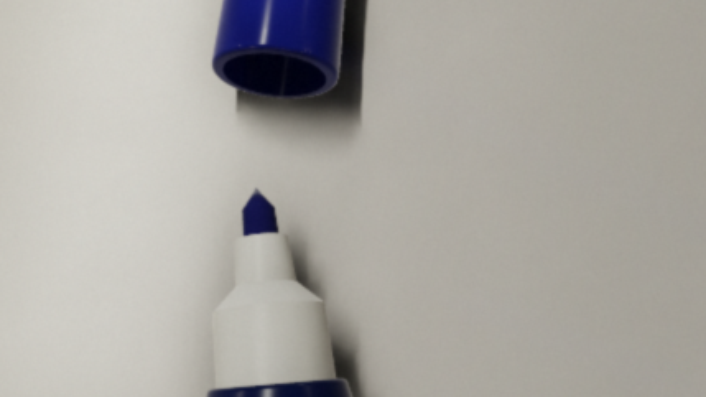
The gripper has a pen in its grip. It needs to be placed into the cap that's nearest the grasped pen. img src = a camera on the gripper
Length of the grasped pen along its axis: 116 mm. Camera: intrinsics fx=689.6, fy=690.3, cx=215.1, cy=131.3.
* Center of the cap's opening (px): (274, 75)
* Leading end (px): (256, 187)
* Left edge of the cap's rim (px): (222, 69)
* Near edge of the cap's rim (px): (276, 54)
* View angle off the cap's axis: 67.0°
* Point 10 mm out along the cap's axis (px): (266, 139)
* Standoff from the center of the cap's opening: 18.2 mm
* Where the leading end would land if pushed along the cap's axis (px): (271, 64)

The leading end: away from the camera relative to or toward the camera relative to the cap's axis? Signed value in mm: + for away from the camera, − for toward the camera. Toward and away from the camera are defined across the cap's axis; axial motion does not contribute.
-3.8

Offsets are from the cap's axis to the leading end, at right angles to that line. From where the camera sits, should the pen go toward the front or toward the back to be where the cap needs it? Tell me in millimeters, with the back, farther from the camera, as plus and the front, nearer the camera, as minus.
+3.8 mm

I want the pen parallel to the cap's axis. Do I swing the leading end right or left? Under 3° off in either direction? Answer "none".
Right
